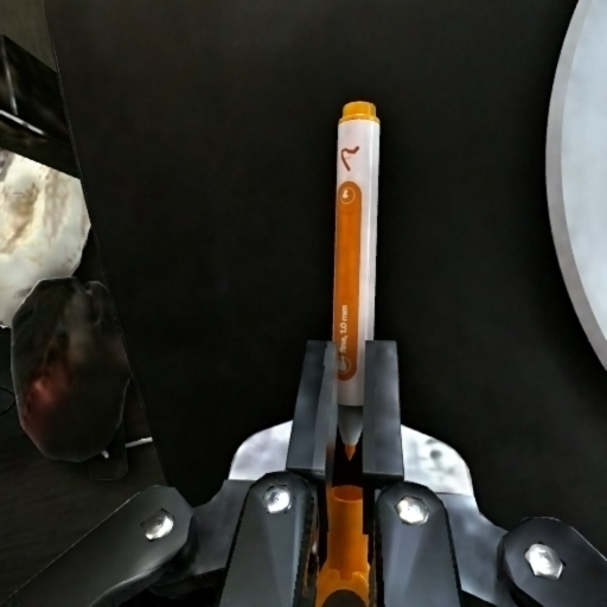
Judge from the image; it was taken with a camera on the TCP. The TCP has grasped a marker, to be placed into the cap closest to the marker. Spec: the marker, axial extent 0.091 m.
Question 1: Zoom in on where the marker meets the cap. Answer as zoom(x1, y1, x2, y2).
zoom(210, 310, 430, 530)
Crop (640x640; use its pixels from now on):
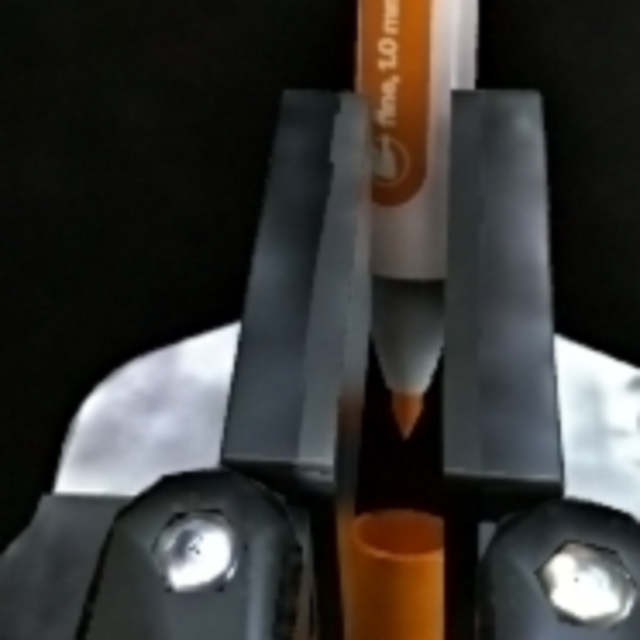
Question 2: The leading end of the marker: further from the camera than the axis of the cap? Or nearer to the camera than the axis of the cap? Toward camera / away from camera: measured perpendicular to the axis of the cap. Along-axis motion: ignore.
further
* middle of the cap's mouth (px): (403, 533)
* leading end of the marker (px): (405, 442)
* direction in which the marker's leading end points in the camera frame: [-0.02, 1.00, 0.04]
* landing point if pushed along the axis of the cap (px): (403, 522)
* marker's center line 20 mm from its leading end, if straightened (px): (410, 219)
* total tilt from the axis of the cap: 1.2°
